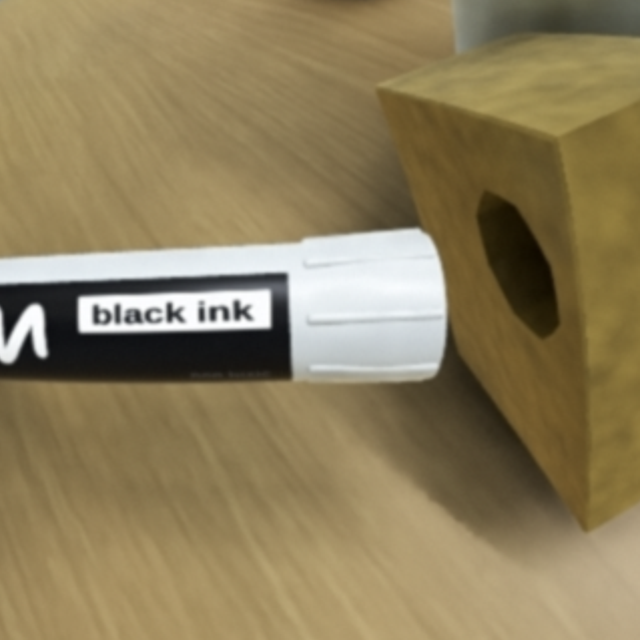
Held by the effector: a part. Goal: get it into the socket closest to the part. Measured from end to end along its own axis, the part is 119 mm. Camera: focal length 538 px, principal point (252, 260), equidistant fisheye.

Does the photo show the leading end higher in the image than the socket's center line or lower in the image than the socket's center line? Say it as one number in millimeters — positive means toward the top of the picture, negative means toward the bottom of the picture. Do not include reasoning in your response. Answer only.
0
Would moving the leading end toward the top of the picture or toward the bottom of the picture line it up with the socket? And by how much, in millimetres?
0 mm
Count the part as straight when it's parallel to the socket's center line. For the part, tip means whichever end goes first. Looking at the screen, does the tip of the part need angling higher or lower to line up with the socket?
Higher
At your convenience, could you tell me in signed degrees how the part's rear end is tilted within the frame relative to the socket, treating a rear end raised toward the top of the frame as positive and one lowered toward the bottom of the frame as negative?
+20°
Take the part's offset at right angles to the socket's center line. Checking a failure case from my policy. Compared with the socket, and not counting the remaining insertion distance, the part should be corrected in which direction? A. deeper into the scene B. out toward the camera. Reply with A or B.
A
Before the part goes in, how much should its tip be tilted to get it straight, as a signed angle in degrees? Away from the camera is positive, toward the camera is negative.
-5°
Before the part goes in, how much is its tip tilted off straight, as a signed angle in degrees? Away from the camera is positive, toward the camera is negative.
+5°
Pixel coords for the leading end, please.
(426, 305)
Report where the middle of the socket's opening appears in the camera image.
(515, 265)
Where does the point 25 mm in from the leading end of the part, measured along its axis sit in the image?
(234, 314)
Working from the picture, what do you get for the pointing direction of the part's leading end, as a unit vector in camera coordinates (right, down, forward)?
[1.00, -0.04, -0.07]
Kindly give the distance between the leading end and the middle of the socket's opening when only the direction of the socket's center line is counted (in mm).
16
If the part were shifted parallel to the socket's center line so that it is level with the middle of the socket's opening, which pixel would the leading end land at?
(529, 256)
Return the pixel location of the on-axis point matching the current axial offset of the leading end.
(420, 310)
